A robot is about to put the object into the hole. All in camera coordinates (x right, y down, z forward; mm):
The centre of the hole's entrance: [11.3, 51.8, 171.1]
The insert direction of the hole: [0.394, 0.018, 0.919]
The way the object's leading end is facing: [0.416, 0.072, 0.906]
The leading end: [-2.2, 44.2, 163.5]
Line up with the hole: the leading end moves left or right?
right

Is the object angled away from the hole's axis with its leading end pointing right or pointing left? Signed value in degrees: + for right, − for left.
1.4

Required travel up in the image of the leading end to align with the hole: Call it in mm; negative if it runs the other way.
-7.5

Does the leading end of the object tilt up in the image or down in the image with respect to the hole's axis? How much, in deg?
3.1° down
